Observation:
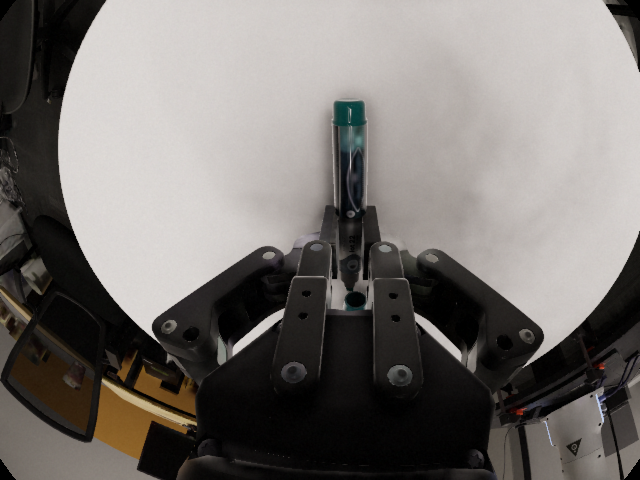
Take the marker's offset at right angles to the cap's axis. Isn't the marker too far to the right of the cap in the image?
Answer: No
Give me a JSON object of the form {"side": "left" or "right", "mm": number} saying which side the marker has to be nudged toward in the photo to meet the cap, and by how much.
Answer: {"side": "right", "mm": 4}
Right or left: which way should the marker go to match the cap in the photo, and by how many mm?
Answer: Right, 4 mm
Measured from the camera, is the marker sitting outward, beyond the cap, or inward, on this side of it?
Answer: Inward
